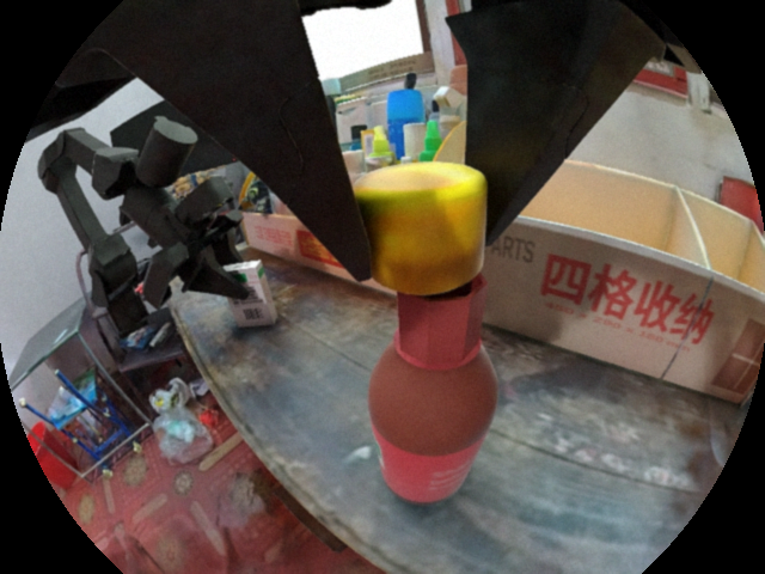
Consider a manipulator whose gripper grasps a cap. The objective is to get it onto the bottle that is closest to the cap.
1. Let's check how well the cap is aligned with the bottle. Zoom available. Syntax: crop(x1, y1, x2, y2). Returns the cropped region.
crop(310, 150, 550, 390)
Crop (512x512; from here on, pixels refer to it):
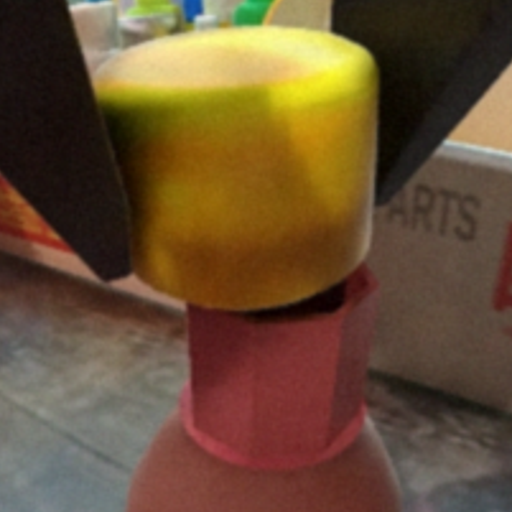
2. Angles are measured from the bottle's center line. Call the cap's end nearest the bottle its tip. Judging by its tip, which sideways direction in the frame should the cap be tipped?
Left
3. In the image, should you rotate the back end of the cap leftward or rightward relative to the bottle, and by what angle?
Rightward, 2°
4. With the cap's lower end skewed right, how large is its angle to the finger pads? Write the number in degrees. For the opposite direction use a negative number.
0
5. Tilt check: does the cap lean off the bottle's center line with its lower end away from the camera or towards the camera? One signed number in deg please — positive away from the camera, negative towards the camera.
9
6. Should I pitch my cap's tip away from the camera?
No.
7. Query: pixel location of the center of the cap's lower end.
x=245, y=240
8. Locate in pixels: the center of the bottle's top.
x=278, y=271
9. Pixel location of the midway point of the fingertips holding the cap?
x=235, y=228
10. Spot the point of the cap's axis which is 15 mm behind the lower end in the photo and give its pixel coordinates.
x=238, y=139
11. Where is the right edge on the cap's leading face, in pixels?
x=364, y=238
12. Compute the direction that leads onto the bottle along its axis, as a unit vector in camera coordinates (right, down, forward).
[0.07, 0.87, 0.48]
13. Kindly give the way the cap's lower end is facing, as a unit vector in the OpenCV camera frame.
[0.14, 0.79, 0.60]
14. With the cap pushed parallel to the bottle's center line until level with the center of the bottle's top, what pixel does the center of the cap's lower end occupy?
x=245, y=271
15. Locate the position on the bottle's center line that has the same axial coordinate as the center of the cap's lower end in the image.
x=279, y=240
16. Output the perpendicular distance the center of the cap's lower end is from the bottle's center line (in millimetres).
4.7
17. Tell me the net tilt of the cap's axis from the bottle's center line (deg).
9
